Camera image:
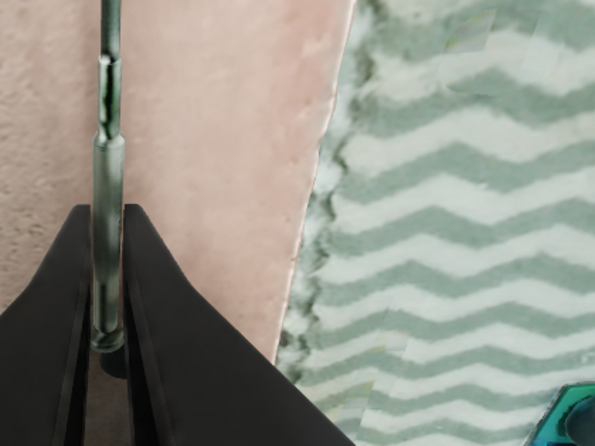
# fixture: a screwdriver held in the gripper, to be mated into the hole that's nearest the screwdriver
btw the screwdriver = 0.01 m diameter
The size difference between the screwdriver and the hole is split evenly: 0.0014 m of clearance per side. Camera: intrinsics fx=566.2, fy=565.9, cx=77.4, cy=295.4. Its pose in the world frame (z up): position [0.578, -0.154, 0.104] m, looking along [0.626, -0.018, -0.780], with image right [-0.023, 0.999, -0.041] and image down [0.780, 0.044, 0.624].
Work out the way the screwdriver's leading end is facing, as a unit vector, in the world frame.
[0.98, 0.04, -0.20]
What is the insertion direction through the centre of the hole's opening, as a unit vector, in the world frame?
[1.00, 0.00, 0.00]
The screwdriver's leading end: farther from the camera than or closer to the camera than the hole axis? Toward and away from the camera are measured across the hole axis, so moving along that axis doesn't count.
closer
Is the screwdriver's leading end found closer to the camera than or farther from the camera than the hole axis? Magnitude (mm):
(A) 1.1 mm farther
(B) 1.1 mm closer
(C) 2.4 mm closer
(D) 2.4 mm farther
C
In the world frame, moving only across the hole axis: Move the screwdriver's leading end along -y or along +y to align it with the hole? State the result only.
+y
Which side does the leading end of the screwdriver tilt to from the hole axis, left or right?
right
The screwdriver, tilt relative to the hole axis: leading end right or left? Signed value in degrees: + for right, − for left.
2
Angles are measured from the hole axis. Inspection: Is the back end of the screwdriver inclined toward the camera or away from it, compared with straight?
The back end is inclined 12° toward the camera.
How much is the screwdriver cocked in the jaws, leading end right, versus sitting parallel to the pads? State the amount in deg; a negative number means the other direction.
0
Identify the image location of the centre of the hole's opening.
[123, 361]
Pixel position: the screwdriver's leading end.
[105, 338]
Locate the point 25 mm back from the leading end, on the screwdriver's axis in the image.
[106, 272]
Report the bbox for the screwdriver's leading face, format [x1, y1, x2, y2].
[85, 322, 125, 354]
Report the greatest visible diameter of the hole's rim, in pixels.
49
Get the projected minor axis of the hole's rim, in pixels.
34
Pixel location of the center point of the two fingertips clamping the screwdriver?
[106, 226]
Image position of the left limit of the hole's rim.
[99, 358]
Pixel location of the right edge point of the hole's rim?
[147, 363]
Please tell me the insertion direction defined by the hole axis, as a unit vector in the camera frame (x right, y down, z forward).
[-0.02, 0.78, 0.63]
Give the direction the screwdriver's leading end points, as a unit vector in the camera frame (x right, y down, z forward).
[0.03, 0.64, 0.77]
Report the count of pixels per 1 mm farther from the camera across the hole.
2.7
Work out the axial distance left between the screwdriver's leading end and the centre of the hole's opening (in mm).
9.9
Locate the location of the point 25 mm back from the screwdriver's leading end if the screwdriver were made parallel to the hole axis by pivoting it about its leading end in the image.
[111, 256]
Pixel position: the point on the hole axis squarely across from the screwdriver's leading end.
[126, 333]
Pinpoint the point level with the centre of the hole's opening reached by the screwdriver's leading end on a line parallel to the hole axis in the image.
[103, 365]
